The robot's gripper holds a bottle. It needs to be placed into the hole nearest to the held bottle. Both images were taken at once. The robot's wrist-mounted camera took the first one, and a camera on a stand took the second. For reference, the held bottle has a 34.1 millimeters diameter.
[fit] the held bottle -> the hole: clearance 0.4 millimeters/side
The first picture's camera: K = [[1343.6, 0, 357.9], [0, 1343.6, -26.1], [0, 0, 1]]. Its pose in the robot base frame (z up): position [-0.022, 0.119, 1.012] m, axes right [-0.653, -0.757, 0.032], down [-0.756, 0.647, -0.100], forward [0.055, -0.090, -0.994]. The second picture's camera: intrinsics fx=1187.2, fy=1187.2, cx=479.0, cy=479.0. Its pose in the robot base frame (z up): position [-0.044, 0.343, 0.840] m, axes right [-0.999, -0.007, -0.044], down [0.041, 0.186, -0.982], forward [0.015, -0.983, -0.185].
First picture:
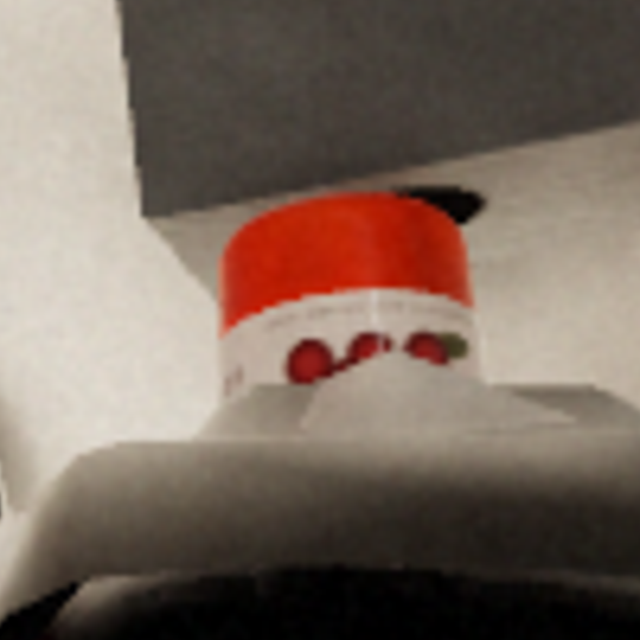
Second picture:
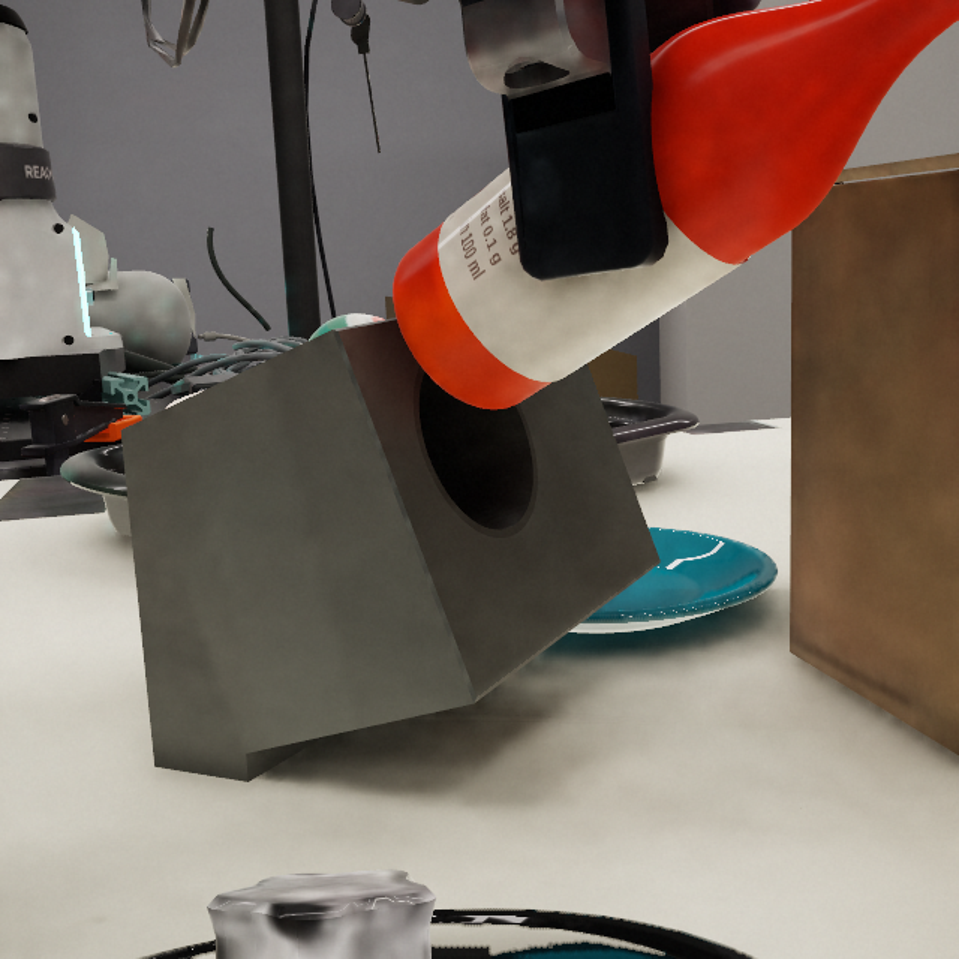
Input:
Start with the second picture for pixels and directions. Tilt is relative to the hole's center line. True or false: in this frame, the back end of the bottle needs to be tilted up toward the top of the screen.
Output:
False
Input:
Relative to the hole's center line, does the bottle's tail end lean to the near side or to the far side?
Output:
Near side
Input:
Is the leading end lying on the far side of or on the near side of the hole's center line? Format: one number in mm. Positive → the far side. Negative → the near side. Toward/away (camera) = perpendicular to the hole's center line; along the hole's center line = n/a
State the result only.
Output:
-3.4
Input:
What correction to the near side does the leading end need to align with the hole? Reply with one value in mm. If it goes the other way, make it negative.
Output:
-3.4
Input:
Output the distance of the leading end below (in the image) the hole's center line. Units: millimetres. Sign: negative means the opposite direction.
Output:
-19.4
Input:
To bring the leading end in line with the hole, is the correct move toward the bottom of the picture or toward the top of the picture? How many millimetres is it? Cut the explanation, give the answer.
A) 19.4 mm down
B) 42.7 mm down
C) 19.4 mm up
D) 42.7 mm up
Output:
A
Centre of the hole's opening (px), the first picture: (372, 225)
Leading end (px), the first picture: (340, 237)
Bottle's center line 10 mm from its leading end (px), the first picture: (347, 307)
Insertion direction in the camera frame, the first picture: [-0.18, -0.89, 0.42]
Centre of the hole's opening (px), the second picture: (479, 439)
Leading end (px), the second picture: (455, 335)
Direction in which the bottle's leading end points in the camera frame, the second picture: [-0.69, 0.41, 0.60]
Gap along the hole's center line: 5.7 mm
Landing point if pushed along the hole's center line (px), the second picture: (430, 345)
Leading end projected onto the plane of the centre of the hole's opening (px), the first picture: (333, 197)
